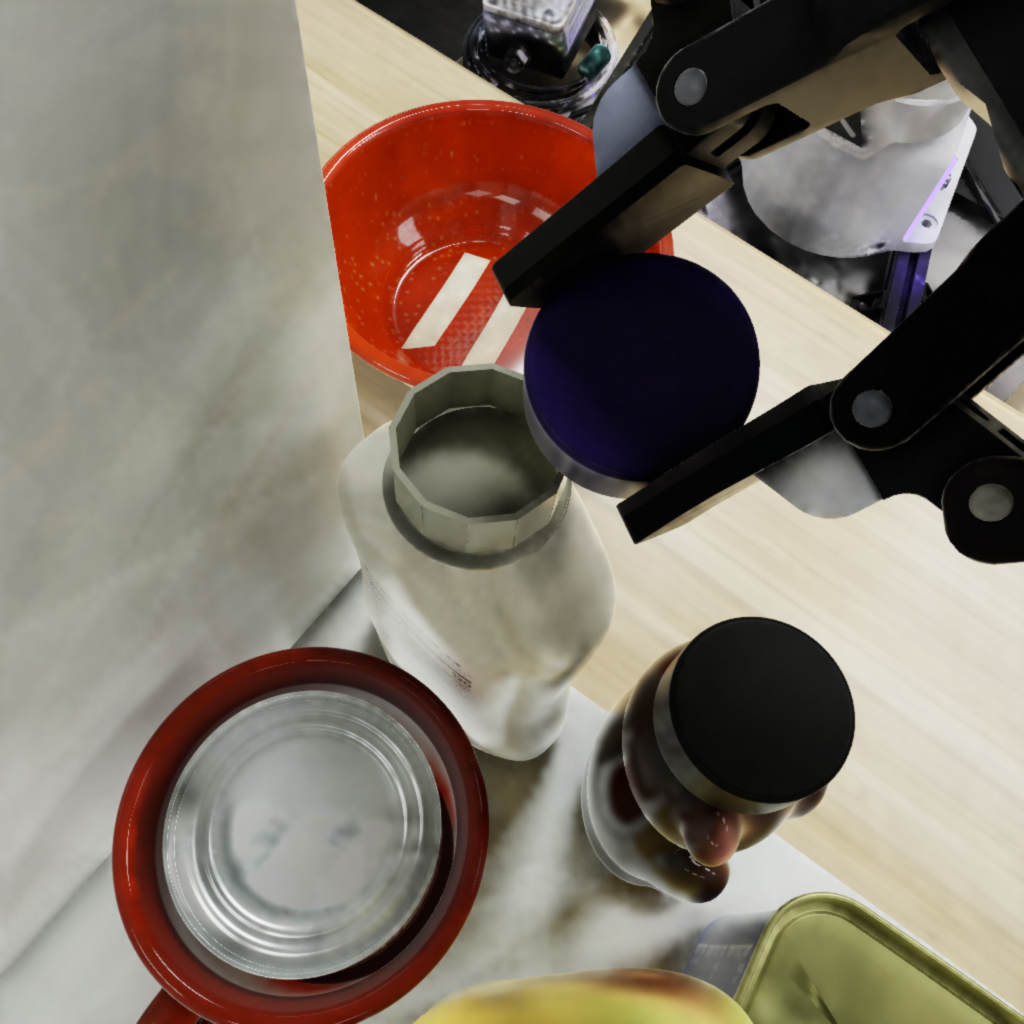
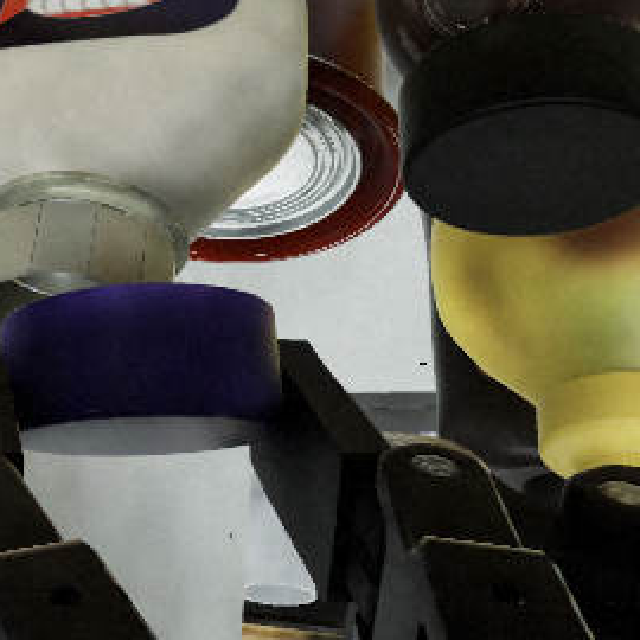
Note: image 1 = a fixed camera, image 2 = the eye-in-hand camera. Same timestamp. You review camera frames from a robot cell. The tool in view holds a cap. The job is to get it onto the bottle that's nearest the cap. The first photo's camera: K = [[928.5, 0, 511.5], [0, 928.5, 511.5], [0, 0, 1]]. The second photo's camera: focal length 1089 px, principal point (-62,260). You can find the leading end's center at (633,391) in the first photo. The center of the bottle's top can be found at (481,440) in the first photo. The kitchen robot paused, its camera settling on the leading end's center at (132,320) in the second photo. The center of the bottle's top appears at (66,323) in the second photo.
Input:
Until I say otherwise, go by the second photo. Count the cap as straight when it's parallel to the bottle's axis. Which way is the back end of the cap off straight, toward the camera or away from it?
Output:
Away from the camera, by 13°.
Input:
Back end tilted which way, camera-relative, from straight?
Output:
Away from the camera.
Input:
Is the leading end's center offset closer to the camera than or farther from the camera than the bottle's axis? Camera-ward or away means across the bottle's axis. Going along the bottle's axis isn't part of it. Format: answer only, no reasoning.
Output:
closer
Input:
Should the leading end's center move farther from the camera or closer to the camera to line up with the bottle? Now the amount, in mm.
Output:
farther, 26.7 mm
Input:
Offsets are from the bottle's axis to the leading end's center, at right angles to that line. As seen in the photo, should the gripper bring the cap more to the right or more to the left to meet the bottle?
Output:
It should bring it more to the left.
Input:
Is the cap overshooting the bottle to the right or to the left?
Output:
right
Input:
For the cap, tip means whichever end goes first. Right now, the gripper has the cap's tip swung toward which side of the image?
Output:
Left
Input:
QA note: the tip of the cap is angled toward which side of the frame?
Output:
Left
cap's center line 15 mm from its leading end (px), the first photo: (641,367)
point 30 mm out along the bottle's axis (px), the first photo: (487,352)
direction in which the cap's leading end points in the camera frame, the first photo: [0.04, 0.15, 0.99]
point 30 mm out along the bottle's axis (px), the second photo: (41,485)
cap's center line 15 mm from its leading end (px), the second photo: (139,420)
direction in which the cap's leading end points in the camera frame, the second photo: [-0.01, -0.95, 0.30]
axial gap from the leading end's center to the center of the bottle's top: 11.5 mm
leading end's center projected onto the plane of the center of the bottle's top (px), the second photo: (140,254)
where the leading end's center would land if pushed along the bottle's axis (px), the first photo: (622,422)
